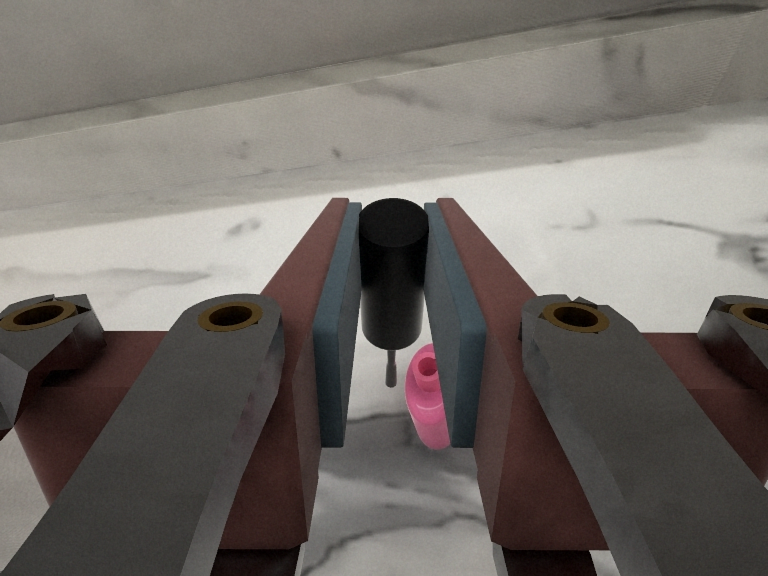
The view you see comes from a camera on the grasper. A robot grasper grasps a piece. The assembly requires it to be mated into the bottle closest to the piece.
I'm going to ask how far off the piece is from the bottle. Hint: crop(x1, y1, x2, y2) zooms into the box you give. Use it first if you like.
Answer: crop(340, 320, 480, 460)
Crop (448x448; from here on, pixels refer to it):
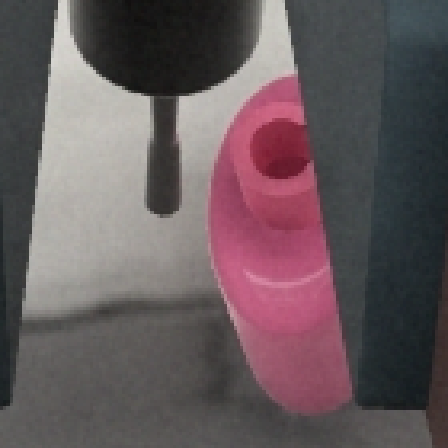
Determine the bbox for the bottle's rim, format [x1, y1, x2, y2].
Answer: [249, 118, 313, 179]
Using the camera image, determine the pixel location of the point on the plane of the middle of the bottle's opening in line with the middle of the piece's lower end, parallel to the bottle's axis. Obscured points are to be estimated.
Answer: x=176, y=226
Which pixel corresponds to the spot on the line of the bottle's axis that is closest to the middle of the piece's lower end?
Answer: x=273, y=119
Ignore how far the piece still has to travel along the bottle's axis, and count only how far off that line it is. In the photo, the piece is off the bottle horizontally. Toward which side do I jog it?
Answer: The right side
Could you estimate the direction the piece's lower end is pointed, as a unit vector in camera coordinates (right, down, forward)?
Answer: [0.01, 0.63, 0.77]
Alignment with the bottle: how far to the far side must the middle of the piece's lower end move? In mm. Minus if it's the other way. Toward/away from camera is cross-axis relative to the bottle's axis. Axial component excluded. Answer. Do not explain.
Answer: 4.4
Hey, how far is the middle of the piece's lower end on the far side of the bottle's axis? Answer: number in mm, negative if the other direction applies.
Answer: -4.4
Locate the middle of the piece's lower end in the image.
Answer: x=163, y=199
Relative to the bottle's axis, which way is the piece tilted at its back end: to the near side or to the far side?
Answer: Far side
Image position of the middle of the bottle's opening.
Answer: x=281, y=148
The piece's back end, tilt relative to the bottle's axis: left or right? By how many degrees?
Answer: 12° right
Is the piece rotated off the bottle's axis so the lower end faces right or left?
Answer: Left
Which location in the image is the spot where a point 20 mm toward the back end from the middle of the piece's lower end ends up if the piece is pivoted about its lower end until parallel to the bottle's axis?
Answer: x=127, y=120
